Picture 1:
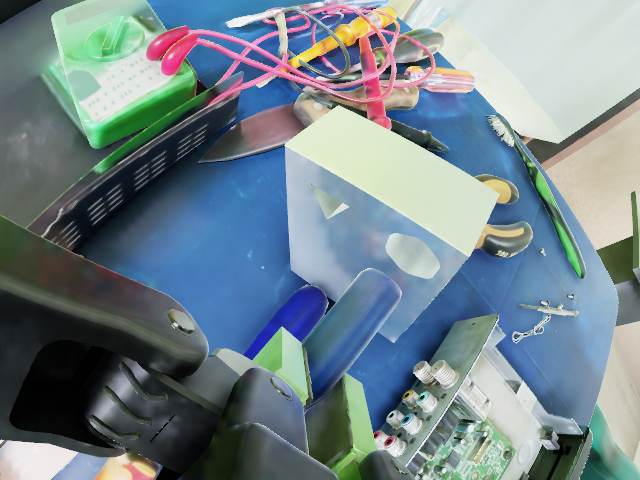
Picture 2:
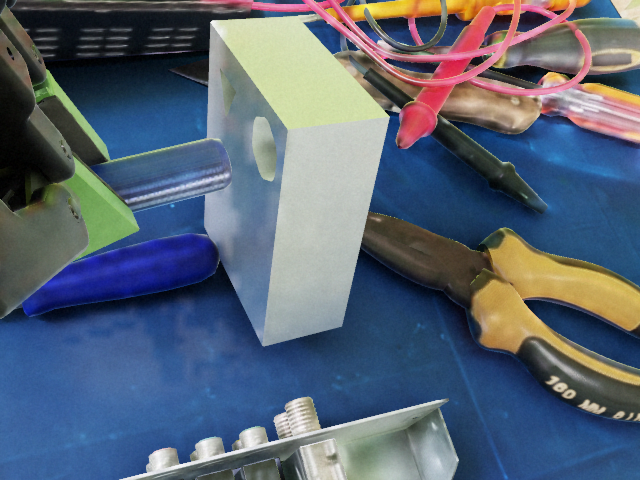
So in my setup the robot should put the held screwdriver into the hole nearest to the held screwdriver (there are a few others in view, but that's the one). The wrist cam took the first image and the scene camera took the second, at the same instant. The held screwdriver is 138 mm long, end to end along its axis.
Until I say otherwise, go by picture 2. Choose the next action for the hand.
Tilt the held screwdriver's back end 6° toward the top of the picture and 6° to the near side, pivoting on its leading end. Move the held screwdriver 2 mm toward the top of the picture and 5 mm to the near side. Then slide it straight in.
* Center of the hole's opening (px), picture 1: [411, 256]
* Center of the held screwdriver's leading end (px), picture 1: [385, 280]
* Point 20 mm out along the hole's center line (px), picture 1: [378, 304]
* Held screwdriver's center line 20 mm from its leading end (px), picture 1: [346, 330]
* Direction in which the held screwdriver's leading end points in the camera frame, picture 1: [0.63, -0.71, 0.33]
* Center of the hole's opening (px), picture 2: [264, 148]
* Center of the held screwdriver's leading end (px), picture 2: [227, 161]
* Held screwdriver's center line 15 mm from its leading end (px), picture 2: [176, 173]
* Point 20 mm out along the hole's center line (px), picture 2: [196, 158]
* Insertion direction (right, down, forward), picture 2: [0.90, -0.18, 0.39]
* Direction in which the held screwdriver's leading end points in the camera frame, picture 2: [0.92, -0.27, 0.29]
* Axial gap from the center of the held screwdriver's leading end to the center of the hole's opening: 10 mm
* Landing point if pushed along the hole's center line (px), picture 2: [259, 156]
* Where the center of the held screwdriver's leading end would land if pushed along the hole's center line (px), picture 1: [400, 259]
